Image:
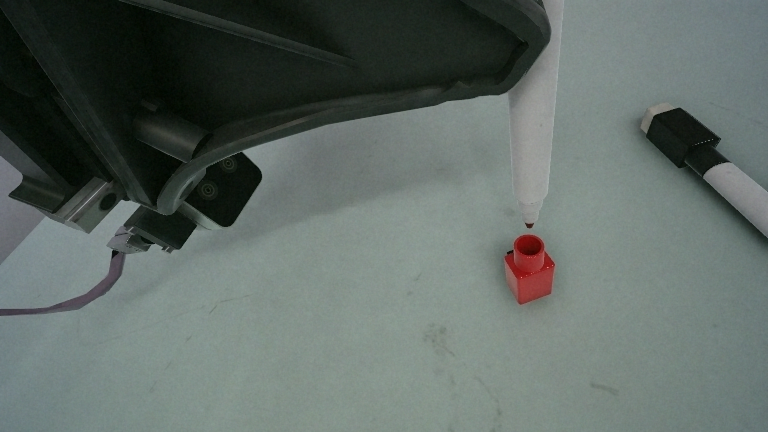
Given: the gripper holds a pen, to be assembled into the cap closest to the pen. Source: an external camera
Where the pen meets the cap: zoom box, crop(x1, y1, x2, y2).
crop(450, 170, 570, 290)
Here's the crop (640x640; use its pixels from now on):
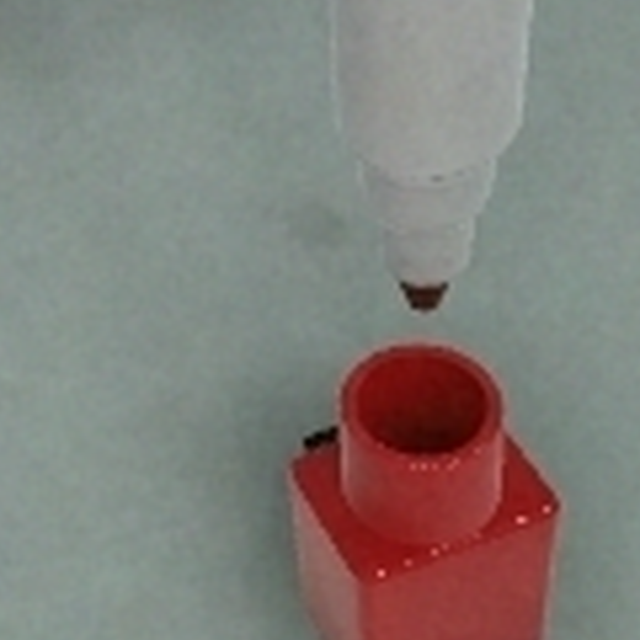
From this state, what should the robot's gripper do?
Shift the pen 5.9 mm nearer to the camera. Then slide it straight in.
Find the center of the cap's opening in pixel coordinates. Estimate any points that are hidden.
[420, 403]
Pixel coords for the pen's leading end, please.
[423, 302]
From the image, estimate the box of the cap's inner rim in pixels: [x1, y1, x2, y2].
[354, 353, 487, 456]
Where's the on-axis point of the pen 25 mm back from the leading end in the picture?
[427, 28]
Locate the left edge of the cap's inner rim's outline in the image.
[354, 401]
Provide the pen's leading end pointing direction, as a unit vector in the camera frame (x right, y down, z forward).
[0.35, 0.59, 0.73]
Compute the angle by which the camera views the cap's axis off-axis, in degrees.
32 degrees
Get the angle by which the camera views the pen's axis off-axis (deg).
34 degrees
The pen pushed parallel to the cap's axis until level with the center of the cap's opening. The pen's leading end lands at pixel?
[423, 324]
